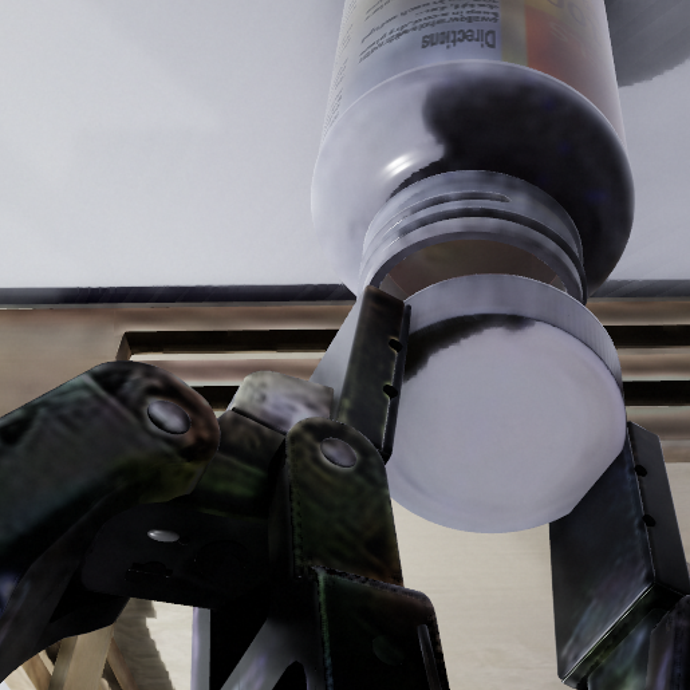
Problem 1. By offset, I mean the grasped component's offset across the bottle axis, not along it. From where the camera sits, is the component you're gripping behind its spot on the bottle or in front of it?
Behind

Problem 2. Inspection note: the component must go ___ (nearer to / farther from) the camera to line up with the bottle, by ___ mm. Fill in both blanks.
Nearer to, 4.2 mm

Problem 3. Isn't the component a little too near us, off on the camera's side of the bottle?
No

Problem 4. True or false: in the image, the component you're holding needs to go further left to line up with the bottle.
True

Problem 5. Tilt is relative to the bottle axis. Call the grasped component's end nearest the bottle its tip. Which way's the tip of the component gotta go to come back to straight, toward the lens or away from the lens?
Toward

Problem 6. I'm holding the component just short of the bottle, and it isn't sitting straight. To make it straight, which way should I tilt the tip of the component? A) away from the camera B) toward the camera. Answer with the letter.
B
